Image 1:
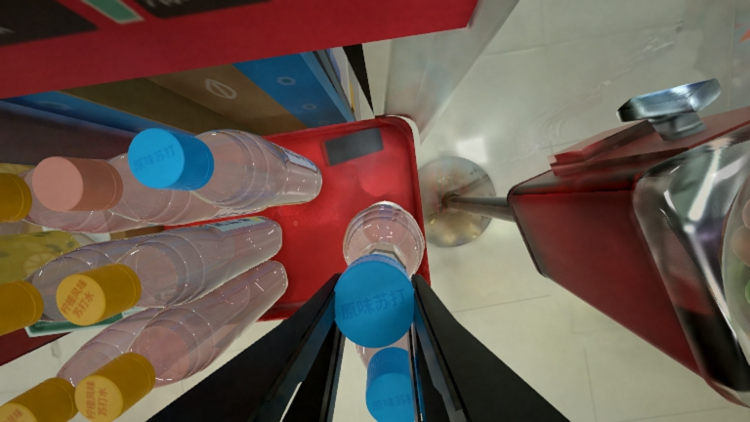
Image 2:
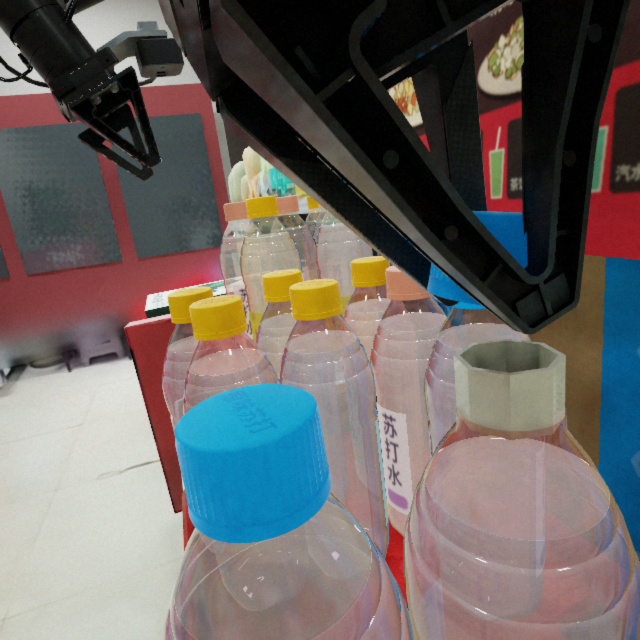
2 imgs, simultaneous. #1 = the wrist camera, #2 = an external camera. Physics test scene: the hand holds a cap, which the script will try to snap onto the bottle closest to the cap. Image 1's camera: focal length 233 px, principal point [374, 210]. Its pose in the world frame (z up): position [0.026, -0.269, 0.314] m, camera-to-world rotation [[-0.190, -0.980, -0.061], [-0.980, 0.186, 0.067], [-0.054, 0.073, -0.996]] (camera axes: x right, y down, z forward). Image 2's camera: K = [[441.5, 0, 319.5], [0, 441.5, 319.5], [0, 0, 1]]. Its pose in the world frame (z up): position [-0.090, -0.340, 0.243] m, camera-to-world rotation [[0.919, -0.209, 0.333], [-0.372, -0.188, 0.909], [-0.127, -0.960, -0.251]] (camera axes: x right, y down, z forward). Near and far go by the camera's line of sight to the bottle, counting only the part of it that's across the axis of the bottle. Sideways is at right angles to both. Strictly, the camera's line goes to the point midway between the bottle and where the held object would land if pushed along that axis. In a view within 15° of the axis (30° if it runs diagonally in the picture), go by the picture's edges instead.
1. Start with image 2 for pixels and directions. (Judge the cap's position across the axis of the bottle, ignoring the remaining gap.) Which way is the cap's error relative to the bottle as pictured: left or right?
Left
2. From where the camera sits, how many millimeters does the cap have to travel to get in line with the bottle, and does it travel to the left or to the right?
2.9 mm, to the right
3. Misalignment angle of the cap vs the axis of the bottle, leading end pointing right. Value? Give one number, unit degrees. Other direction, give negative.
-8.8
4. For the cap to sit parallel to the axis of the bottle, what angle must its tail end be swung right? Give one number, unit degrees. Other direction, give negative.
-8.8
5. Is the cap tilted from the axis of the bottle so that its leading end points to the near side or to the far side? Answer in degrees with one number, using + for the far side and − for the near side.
-4.3
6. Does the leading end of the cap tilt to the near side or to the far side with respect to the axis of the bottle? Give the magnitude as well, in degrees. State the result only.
Near side, 4.3 degrees
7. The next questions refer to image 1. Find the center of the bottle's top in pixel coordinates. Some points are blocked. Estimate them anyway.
[380, 273]
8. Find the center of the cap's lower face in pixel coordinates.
[375, 290]
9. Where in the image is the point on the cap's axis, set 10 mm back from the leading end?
[374, 297]
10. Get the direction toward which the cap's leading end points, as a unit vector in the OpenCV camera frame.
[0.03, 0.10, 0.99]
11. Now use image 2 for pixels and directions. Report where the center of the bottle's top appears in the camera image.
[507, 355]
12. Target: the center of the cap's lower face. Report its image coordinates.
[492, 295]
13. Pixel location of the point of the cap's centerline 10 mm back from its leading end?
[498, 253]
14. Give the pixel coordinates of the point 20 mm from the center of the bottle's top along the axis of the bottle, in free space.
[505, 276]
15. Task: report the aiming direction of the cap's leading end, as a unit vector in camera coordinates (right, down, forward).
[-0.04, 0.97, 0.24]
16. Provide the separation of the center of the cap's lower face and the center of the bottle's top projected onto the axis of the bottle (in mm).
15.5 mm
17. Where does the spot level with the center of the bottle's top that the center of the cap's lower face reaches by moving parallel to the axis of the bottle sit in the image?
[494, 354]
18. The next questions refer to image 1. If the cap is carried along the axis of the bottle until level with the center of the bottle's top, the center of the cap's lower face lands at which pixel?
[377, 277]
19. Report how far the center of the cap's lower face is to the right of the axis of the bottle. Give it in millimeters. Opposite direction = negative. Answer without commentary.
-1.6
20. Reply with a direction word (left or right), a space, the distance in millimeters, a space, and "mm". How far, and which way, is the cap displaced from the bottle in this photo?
left 1.6 mm
